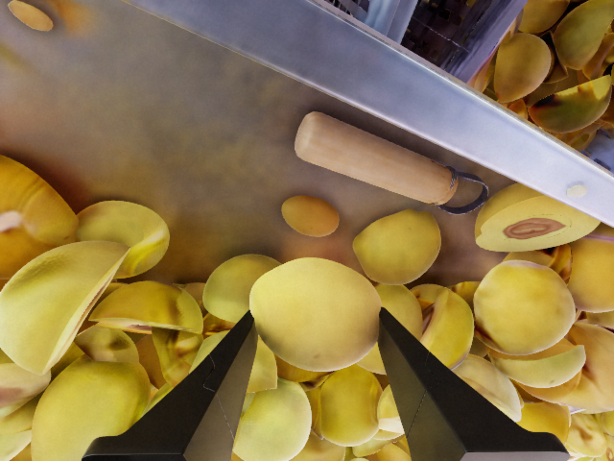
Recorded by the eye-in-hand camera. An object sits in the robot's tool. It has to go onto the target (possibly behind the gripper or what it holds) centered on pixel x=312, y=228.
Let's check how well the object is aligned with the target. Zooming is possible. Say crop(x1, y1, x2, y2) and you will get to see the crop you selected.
crop(190, 170, 410, 390)
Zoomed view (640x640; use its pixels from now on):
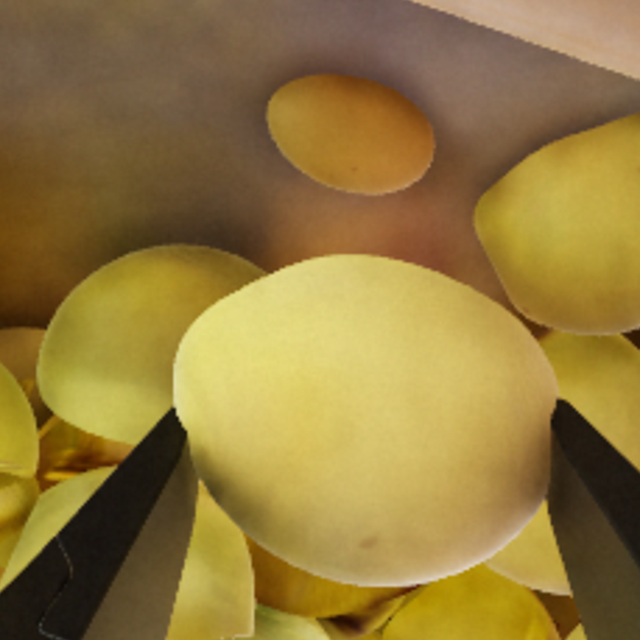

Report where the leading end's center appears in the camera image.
(369, 402)

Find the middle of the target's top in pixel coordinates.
(357, 170)

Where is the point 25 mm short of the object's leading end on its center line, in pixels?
(378, 523)

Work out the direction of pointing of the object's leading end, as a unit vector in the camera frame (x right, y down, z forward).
[-0.03, -0.51, 0.86]

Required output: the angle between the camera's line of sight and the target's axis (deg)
45 degrees

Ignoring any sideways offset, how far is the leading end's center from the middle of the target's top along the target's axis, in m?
0.053 m

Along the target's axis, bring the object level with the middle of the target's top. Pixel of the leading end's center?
(338, 186)

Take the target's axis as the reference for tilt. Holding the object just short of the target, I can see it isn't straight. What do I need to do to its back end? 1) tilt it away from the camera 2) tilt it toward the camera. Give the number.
1

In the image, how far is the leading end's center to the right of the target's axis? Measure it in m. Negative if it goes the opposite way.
-0.005

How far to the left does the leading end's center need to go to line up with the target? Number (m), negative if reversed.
-0.005

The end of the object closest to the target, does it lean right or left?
It leans right.

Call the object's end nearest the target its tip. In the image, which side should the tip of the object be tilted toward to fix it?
Left

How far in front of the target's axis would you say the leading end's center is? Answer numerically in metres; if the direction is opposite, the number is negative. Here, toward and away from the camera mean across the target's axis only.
-0.004

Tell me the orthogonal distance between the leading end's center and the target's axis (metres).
0.006 m
